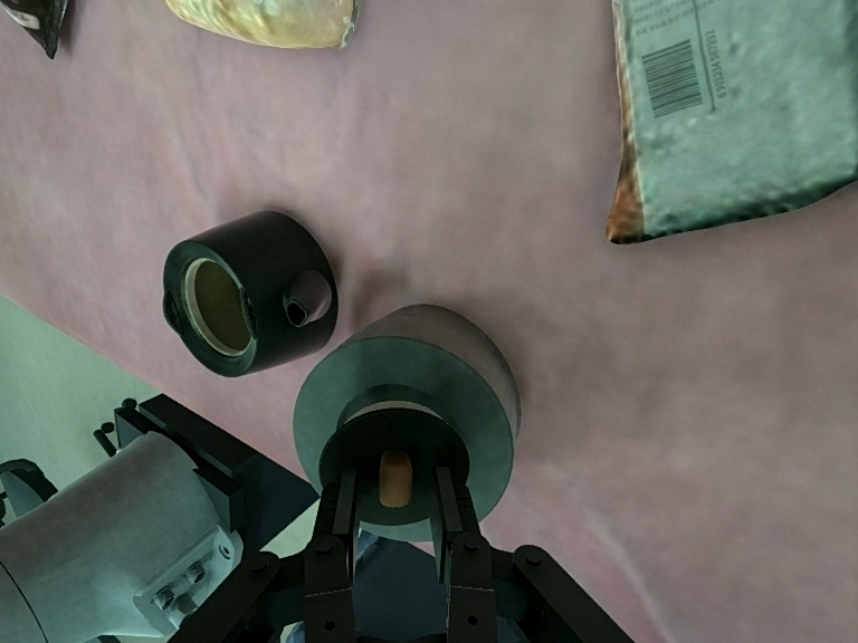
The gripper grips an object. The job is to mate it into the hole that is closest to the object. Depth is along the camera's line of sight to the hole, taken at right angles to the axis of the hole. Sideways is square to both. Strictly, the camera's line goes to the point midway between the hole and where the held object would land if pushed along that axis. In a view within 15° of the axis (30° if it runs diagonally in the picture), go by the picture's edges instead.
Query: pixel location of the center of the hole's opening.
[398, 445]

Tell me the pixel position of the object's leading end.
[394, 448]

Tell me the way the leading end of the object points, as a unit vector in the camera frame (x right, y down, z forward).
[-0.08, -0.43, 0.90]

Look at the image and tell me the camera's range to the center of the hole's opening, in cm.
23.4 cm

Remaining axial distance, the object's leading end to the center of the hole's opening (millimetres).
17.3 mm

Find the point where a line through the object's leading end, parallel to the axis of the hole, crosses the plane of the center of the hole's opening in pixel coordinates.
[404, 429]

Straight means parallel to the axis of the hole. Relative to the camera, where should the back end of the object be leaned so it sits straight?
Toward the camera

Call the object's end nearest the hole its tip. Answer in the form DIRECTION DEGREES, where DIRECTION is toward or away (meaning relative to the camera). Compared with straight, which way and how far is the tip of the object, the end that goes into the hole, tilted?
toward 2.1

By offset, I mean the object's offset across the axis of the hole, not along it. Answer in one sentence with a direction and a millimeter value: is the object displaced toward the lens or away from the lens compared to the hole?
It is displaced 8.9 mm toward the lens.

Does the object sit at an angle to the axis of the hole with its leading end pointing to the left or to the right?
Left

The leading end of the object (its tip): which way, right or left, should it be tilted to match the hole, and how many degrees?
Right, 19.1°
